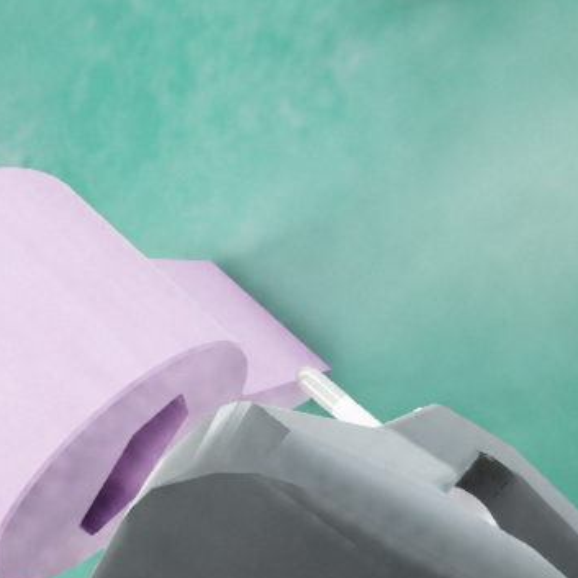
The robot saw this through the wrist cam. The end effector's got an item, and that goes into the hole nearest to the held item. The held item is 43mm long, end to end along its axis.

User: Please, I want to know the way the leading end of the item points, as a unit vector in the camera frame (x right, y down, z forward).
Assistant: [-0.69, -0.65, 0.32]

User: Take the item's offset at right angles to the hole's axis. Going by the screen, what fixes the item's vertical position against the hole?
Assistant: Bring it lower

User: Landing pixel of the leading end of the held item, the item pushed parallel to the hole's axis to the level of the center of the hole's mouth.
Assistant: (225, 370)

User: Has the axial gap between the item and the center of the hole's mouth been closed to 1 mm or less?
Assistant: No

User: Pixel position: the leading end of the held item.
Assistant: (271, 412)

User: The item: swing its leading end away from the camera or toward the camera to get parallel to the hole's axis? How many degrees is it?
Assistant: Toward, 7°

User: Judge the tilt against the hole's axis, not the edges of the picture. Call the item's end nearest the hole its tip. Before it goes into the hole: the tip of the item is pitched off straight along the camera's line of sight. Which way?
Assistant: Away from the lens

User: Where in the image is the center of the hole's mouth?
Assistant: (133, 469)

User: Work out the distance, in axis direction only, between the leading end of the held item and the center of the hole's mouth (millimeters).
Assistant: 11 mm

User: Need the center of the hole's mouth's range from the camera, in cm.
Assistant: 12.5 cm

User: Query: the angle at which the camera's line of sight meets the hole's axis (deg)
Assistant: 72°
